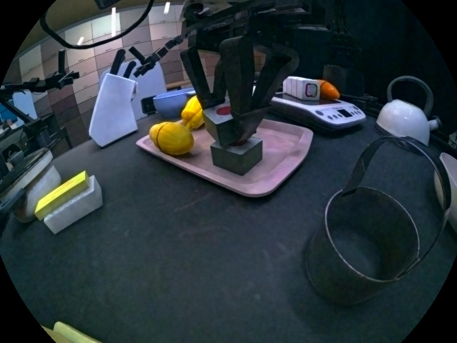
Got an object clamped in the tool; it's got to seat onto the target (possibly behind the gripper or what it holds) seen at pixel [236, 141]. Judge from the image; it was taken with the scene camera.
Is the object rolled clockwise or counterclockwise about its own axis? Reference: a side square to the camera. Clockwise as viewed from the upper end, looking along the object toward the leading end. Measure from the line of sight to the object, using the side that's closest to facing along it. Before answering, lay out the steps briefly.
Across its leading end, its midline runs from [212, 138] to [246, 125]
Square to the camera, that would run from [211, 134] to [249, 128]
So it's rolled about 22° counterclockwise
So: counterclockwise

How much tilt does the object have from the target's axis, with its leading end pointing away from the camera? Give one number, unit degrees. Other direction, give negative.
+9

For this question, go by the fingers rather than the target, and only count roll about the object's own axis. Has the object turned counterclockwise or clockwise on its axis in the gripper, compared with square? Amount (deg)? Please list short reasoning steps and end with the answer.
Across its leading end, its midline runs from [212, 138] to [246, 125]
Square in the fingers, that would run from [214, 139] to [245, 124]
So it's rolled about 7° clockwise
So: clockwise, 7°

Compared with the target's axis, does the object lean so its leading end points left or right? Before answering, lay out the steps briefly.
Leading end at [230, 131]
20 mm back along its center line: [227, 112]
If it were straight, that would be at [228, 110]
The difference has a component of 1.4 px left
At about 1.14 px/mm, that's 1.4 / 1.14 = 1.2 mm
Its upper end leans asin(1.2 / 20) = 3° that way, so its leading end points right
So: right

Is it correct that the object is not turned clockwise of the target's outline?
No

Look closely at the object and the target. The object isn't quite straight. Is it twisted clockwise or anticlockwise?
clockwise

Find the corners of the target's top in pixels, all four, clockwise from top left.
[208, 144], [232, 131], [263, 138], [241, 154]

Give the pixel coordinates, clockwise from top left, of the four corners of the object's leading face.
[206, 130], [237, 118], [257, 133], [221, 147]

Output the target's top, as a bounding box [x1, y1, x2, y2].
[208, 131, 263, 154]

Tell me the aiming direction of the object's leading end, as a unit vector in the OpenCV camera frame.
[0.15, 0.72, 0.68]

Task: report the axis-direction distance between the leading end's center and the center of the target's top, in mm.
7.7 mm

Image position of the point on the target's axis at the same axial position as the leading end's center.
[235, 133]

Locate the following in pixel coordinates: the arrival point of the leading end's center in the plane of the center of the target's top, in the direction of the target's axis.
[231, 138]
